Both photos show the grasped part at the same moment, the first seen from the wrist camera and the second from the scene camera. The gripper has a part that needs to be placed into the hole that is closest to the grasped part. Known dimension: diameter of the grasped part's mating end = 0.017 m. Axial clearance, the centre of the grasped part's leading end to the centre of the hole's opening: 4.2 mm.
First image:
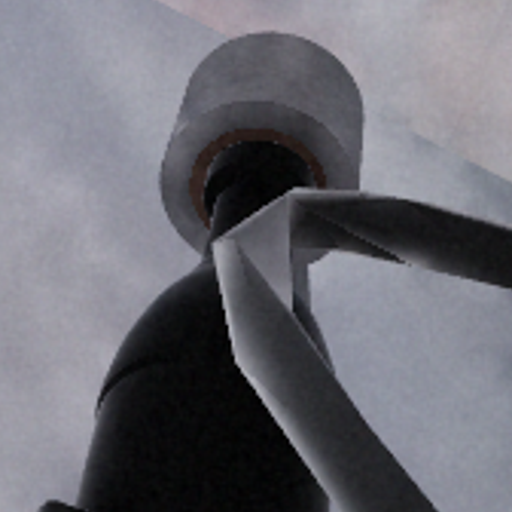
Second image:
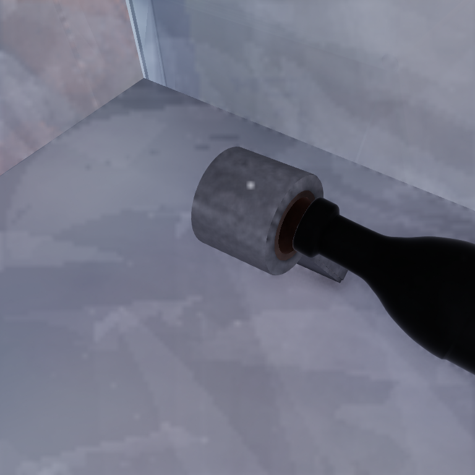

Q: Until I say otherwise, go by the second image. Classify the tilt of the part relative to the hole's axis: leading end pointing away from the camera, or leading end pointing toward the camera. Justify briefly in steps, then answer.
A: If it were straight, the part would be seen about 66° from end-on
It's seen about 78° from end-on
Its back end leans 78 - 66 = 12° away from the camera, so its leading end points toward the camera
So: Toward

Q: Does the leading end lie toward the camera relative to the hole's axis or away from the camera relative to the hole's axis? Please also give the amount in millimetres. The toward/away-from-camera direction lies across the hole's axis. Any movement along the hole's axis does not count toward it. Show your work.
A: The second image: leading end at (305, 222), hole at (295, 225)
The first image: leading end at (261, 178), hole at (258, 190)
Let g be the gap along the axis, d the offset away from the second image's camera, and s the offset downward in the second image
s ≈ -2.0 mm
In the second image it looks 2.2 mm out along the axis: 0.91 g + 0.42 d = 2.2
In the first image it looks -1.9 mm out along the axis: 0.49 g + 0.79 d + 0.36 s = -1.9
Solving: g = 4.4 mm, d = -4.2 mm
So: Toward, 4.2 mm
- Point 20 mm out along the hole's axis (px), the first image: (245, 256)
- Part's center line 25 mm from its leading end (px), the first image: (241, 294)
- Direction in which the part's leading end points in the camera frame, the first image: [0.14, -0.59, 0.80]
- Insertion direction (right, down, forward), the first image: [0.11, -0.40, 0.91]
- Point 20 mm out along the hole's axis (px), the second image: (355, 250)
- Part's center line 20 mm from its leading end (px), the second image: (368, 254)
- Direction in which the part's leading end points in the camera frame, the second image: [-0.85, -0.45, 0.28]
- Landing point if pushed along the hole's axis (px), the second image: (292, 217)
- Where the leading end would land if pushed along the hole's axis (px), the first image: (264, 165)
